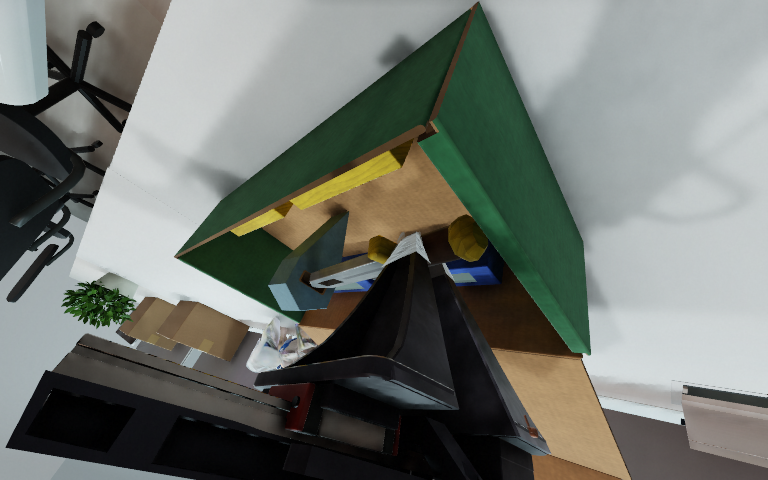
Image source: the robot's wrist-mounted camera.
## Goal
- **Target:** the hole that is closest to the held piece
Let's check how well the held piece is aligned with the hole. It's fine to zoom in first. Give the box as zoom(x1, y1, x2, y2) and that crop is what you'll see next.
zoom(280, 210, 400, 330)
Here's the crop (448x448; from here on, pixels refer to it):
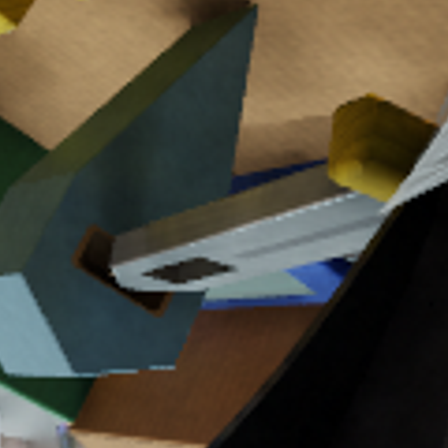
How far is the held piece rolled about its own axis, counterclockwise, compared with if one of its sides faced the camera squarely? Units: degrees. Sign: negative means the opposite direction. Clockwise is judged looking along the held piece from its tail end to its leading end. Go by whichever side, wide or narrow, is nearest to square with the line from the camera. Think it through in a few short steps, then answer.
Across its leading end, its midline runs from (126, 288) to (132, 255)
Square to the camera, that would run from (133, 288) to (124, 254)
So it's rolled about 29° clockwise
Answer: -29
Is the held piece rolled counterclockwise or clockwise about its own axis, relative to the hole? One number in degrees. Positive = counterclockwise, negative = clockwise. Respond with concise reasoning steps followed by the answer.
Across its leading end, its midline runs from (126, 288) to (132, 255)
Matched to the hole, that would run from (122, 286) to (136, 256)
So it's rolled about 14° counterclockwise
Answer: +14
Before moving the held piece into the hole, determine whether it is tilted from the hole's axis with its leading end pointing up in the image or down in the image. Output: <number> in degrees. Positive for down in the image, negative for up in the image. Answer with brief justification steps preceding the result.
Leading end at (129, 271)
50 mm back along its center line: (275, 228)
If it were straight, that would be at (286, 257)
The difference has a component of 29.1 px up in the image
At about 5.85 px/mm, that's 29.1 / 5.85 = 5.0 mm
Its tail end leans asin(5.0 / 50) = 6° that way, so its leading end points down in the image
Answer: +6
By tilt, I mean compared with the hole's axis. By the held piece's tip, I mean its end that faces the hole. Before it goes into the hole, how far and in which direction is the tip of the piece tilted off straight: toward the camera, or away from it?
2° away from the camera
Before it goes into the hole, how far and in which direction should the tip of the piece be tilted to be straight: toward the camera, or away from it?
2° toward the camera
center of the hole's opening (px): (126, 272)
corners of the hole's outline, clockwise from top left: (95, 228), (172, 279), (156, 314), (76, 264)
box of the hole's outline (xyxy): [76, 228, 172, 314]
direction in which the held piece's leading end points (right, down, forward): [-0.67, 0.25, 0.69]
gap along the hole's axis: 1.8 mm
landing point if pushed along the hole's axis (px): (124, 271)
